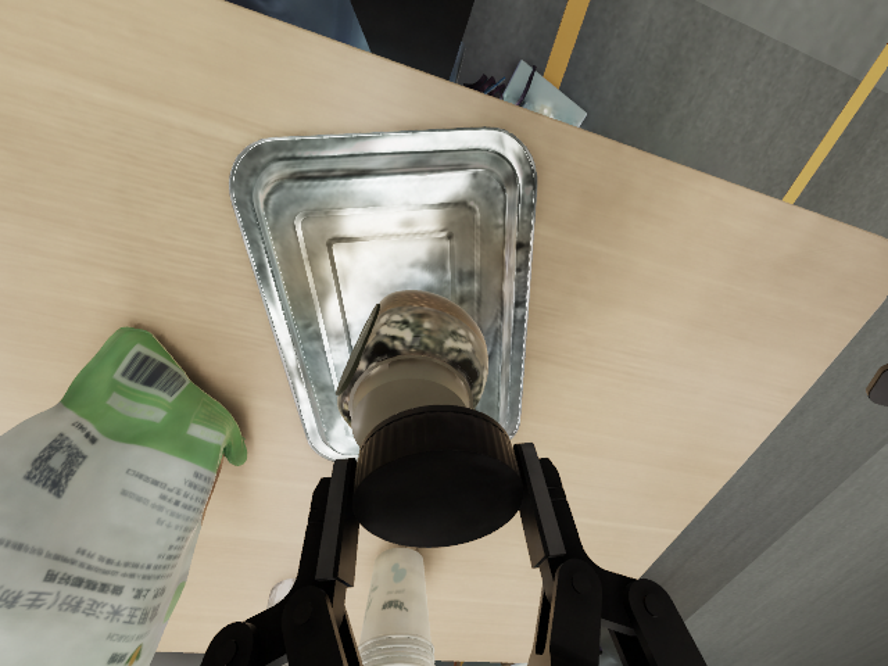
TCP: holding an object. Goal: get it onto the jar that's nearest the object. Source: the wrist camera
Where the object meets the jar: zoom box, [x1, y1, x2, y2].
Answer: [310, 260, 570, 520]
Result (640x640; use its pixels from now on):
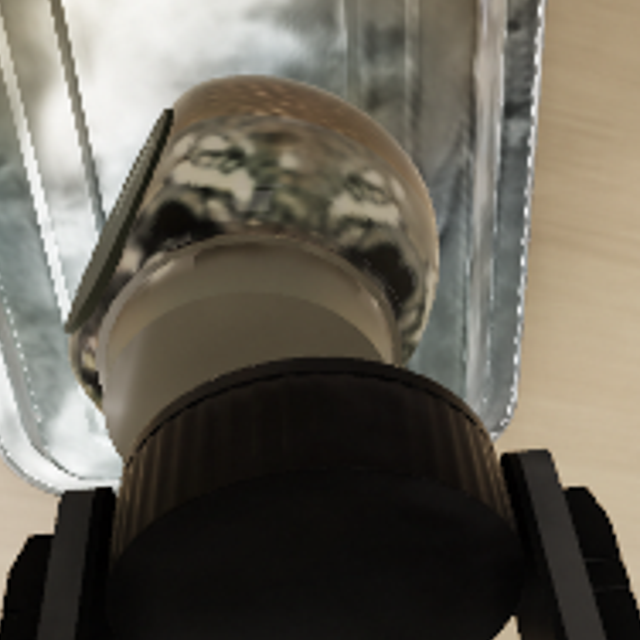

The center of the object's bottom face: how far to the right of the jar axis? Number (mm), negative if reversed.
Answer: +10.7

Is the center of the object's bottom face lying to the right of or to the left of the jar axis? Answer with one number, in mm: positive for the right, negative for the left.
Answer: +10.7

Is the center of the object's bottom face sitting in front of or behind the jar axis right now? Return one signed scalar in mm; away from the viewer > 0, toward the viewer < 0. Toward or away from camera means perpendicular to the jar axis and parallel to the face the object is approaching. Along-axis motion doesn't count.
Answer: +0.2

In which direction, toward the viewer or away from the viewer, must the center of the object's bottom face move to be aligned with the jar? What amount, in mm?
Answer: Toward, 0.2 mm

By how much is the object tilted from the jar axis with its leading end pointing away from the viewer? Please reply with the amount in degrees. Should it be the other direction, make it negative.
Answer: -6

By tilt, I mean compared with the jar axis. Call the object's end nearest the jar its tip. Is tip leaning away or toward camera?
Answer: toward

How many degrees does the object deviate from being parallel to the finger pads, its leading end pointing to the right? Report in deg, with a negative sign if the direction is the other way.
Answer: 0

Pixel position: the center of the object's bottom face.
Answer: (311, 491)

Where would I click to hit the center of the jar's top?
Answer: (250, 412)

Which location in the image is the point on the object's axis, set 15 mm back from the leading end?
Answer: (316, 575)

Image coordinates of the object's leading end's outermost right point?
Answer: (494, 482)

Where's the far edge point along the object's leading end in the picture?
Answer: (309, 596)

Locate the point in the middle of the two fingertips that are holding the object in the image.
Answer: (311, 500)

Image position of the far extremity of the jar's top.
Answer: (253, 516)

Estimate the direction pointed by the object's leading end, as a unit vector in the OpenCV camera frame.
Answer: [-0.07, -0.53, 0.84]

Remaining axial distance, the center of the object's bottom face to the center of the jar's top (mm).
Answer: 19.3 mm

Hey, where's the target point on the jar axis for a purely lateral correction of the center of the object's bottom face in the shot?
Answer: (247, 492)

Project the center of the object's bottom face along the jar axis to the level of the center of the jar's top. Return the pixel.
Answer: (306, 411)

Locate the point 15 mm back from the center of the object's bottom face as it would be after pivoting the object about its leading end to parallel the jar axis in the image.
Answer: (315, 568)

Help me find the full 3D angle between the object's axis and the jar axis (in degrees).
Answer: 6 deg
